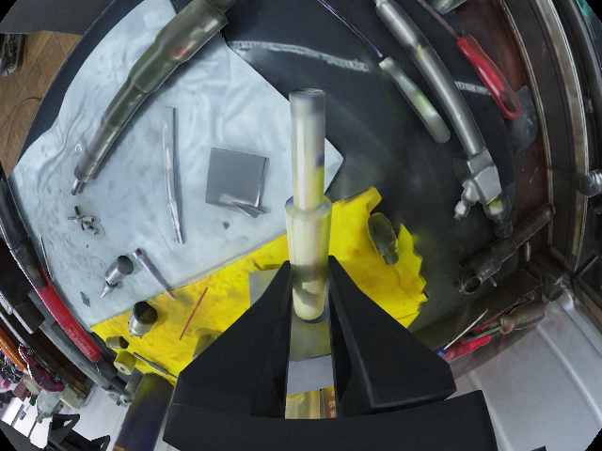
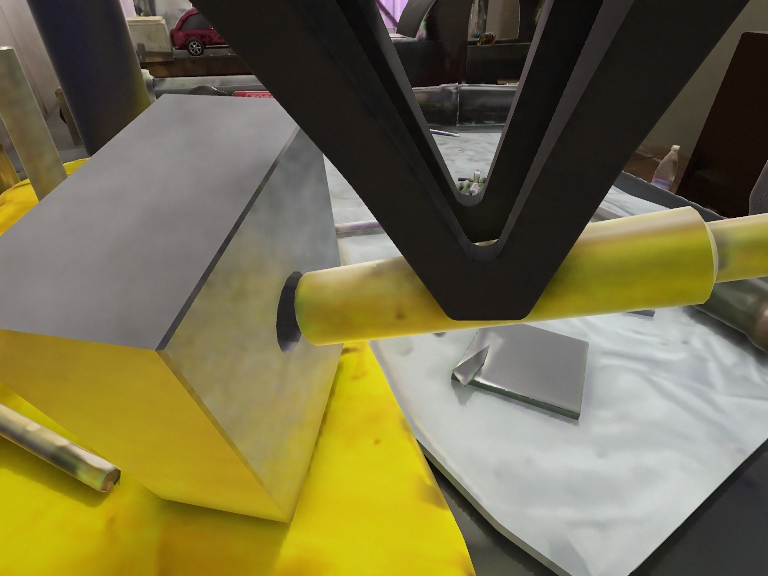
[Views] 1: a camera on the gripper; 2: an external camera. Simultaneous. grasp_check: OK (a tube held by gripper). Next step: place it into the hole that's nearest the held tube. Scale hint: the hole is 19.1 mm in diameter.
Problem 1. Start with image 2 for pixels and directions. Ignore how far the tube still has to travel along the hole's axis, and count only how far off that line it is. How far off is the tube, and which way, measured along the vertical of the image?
1.3 mm toward the top

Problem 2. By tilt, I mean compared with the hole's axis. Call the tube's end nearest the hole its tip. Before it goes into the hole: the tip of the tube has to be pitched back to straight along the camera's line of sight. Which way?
Toward the lens

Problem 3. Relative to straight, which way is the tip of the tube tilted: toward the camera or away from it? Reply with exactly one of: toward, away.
away

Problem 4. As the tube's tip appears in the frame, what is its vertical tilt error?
Tip tilted down

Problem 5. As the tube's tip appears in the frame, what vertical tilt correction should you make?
Tip tilted up

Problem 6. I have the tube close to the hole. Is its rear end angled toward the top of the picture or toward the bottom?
Top

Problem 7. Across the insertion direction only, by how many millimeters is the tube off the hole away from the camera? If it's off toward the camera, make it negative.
+1.7 mm

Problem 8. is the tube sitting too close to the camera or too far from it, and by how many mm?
too far from the camera, 1.7 mm
